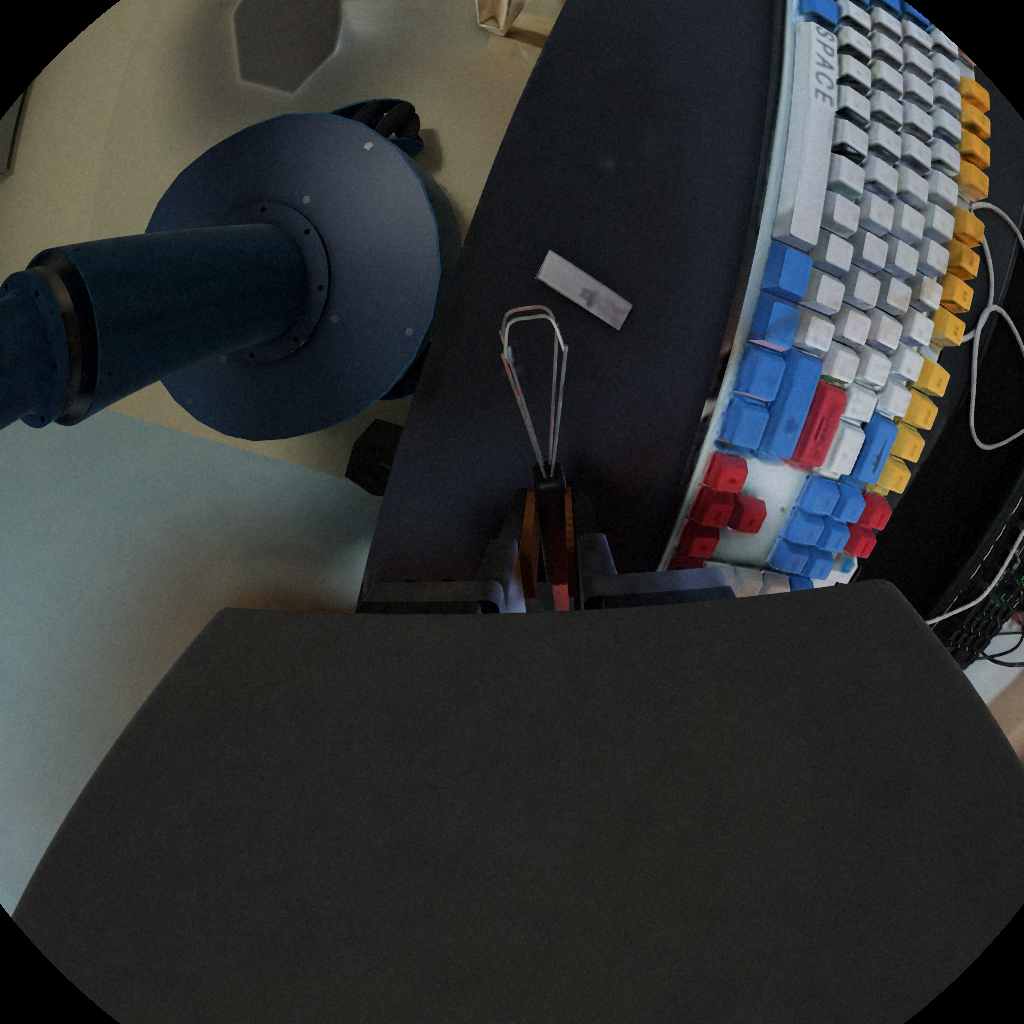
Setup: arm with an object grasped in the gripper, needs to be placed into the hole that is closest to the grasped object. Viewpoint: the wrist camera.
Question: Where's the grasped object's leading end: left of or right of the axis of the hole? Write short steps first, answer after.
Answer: Leading end at x=561, y=608, hole at x=553, y=614
Gap along the axis ≈ 2.4 mm
Pushed straight in, it lands at x=560, y=611
Its miss has a component of 5.8 px right
Scale that way ≈ 2.22 px/mm
Offset = 5.8 / 2.22 = 2.6 mm
Answer: Right

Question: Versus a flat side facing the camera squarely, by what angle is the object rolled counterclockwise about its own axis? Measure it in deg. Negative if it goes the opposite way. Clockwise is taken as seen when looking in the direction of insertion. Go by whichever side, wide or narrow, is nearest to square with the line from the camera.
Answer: 2

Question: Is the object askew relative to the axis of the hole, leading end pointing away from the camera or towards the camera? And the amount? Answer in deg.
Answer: 4° away

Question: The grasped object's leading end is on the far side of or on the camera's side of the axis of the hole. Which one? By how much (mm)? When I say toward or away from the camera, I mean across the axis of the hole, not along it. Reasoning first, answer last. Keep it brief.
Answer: Leading end at x=561, y=608, hole at x=553, y=614
Gap along the axis ≈ 2.4 mm
Pushed straight in, it lands at x=560, y=611
Its miss has a component of 4.9 px away from the camera
Scale that way ≈ 1.87 px/mm
Offset = 4.9 / 1.87 = 2.6 mm
Answer: 2.6 mm to the far side

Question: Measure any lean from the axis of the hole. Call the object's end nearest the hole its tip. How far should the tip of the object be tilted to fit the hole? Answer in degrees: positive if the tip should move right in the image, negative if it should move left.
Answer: -12°

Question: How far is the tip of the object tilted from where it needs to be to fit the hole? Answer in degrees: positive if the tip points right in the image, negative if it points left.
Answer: +12°

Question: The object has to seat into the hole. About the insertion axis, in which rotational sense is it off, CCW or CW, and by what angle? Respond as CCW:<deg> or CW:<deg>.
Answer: CCW:5

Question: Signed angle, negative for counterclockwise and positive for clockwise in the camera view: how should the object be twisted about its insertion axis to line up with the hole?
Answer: 5°

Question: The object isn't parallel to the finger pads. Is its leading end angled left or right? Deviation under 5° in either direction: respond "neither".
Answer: neither

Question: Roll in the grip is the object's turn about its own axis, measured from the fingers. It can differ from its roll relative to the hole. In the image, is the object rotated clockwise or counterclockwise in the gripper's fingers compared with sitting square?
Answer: counterclockwise

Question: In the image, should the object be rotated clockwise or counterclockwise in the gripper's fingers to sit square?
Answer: clockwise

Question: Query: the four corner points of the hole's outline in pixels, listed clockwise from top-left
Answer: x=543, y=601, x=563, y=602, x=563, y=627, x=543, y=626

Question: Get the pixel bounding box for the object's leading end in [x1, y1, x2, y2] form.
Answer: [553, 597, 569, 619]

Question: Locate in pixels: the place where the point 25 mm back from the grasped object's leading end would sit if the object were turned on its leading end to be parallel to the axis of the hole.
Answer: x=571, y=575

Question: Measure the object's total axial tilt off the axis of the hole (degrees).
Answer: 12
